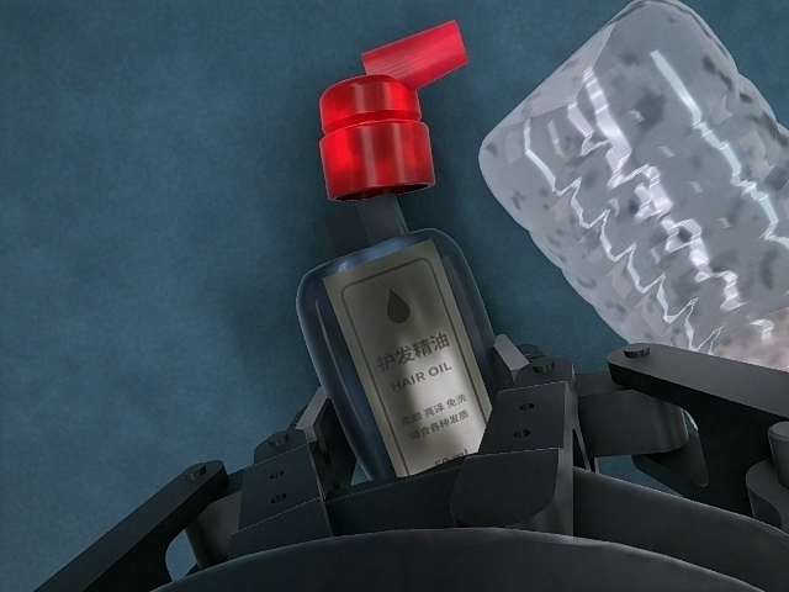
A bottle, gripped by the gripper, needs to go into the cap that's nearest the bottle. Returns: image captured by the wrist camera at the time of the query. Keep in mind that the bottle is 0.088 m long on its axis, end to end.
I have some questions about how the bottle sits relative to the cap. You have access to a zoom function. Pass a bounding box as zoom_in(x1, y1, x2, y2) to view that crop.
zoom_in(130, 140, 520, 530)
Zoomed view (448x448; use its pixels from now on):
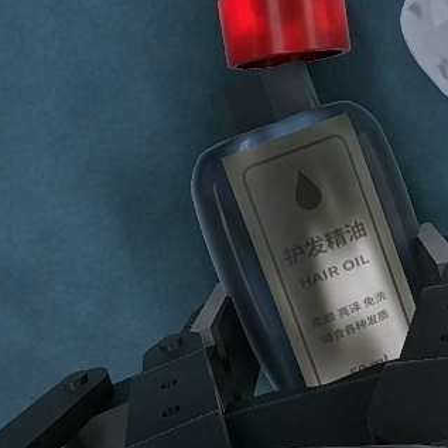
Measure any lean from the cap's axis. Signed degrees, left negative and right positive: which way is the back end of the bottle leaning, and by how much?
+11.5°
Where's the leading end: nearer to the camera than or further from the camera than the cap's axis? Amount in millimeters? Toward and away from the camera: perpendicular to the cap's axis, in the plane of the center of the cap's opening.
Unclear from this view: somewhere between 11.0 mm nearer and 4.0 mm further. A closer look or another angle would help.
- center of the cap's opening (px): [289, 59]
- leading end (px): [256, 77]
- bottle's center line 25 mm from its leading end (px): [289, 169]
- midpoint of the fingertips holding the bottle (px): [333, 291]
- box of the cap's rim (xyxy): [236, 49, 343, 68]
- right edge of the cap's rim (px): [343, 51]
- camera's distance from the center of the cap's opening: 14.5 cm
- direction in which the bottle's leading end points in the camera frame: [-0.34, -0.93, -0.11]
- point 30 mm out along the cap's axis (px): [306, 176]
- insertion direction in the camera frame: [-0.14, -0.98, -0.11]
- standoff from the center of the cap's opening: 3.2 mm
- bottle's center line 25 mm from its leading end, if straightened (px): [271, 174]
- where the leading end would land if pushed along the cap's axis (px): [254, 64]
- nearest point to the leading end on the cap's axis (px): [291, 72]
